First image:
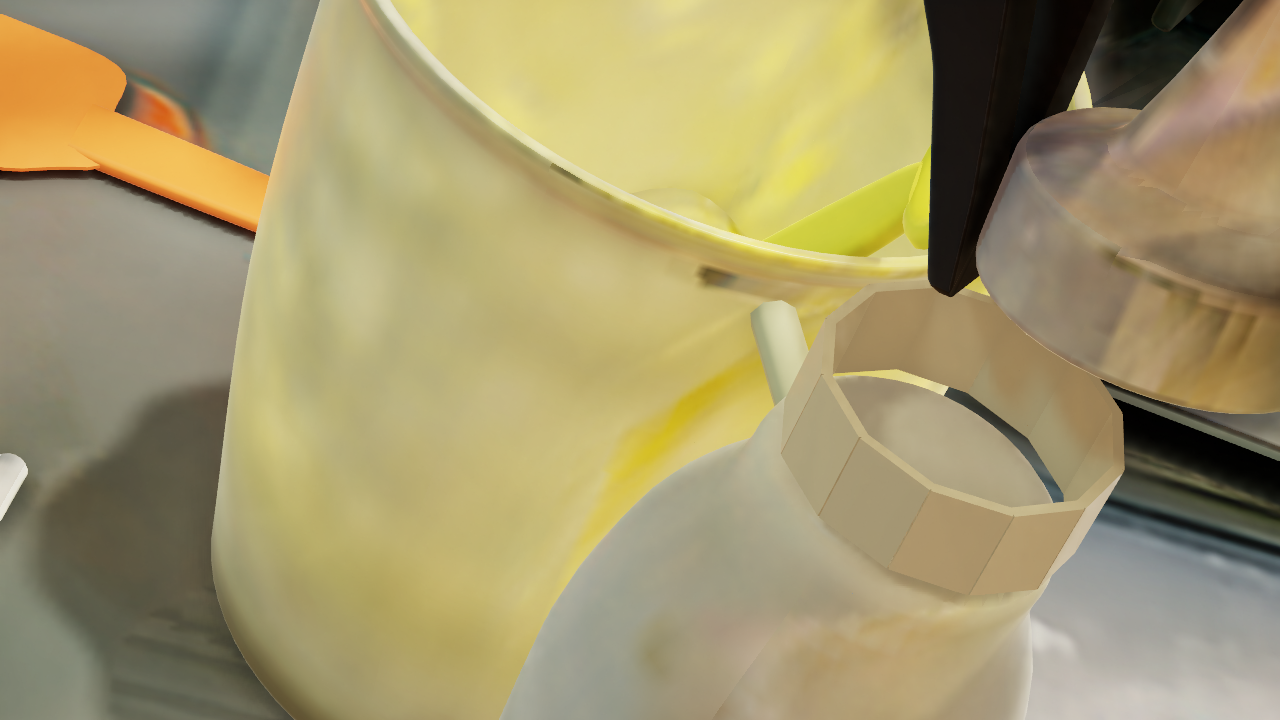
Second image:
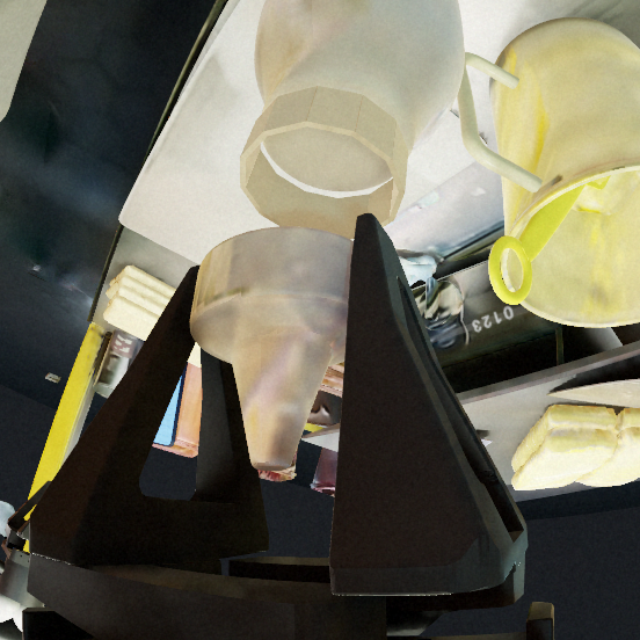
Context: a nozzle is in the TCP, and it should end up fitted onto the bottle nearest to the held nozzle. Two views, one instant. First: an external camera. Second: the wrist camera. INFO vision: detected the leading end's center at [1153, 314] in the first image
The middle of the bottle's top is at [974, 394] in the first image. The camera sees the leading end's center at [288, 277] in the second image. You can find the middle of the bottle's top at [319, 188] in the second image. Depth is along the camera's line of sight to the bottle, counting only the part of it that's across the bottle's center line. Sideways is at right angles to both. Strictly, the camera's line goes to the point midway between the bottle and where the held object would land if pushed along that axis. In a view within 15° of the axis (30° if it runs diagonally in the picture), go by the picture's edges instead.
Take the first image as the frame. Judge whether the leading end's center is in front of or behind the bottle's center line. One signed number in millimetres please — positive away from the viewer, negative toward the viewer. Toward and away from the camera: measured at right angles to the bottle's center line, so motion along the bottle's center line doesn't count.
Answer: 11.2
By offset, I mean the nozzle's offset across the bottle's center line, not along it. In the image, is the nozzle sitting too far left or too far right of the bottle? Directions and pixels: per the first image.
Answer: Right
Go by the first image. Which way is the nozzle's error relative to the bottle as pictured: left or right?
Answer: Right
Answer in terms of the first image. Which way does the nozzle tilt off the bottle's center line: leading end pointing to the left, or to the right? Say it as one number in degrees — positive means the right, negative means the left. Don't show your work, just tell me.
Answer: 8
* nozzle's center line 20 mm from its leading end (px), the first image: [1208, 170]
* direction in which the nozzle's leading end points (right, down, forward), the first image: [-0.23, 0.81, 0.53]
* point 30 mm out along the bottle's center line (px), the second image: [291, 297]
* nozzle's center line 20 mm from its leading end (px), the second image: [285, 352]
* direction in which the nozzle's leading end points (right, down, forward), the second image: [0.01, -0.85, 0.52]
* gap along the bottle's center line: 14.6 mm
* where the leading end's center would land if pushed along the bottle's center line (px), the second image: [300, 231]
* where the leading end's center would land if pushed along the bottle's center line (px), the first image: [1102, 401]
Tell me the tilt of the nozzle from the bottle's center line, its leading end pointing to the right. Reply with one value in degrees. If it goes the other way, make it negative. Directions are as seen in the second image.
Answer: -10
